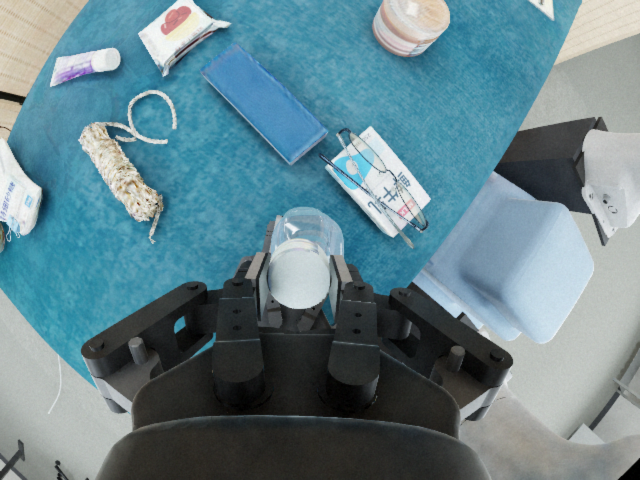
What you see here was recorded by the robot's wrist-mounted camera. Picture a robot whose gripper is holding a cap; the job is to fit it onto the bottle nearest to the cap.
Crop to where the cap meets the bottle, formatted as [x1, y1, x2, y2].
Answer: [240, 210, 360, 330]
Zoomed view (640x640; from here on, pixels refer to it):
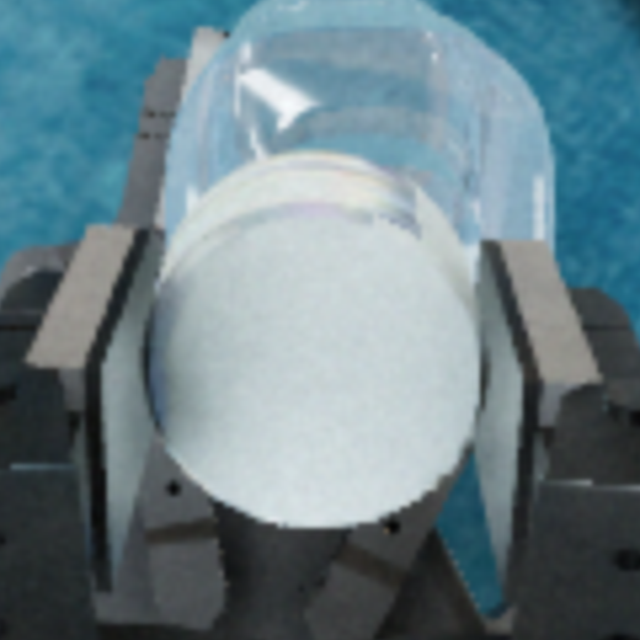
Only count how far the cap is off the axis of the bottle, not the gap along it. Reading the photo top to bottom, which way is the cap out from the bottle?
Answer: Toward the bottom
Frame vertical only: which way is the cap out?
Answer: Toward the bottom
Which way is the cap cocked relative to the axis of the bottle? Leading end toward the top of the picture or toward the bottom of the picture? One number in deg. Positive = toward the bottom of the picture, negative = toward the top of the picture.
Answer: -7.6
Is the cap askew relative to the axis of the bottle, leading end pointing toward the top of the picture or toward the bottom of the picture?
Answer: up
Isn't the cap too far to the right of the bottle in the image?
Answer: No
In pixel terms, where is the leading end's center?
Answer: (316, 305)
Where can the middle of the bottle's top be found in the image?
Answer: (368, 284)
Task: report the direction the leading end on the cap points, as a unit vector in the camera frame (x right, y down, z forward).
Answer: [-0.06, -0.30, 0.95]
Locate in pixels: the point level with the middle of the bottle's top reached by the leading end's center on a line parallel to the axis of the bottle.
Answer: (316, 299)
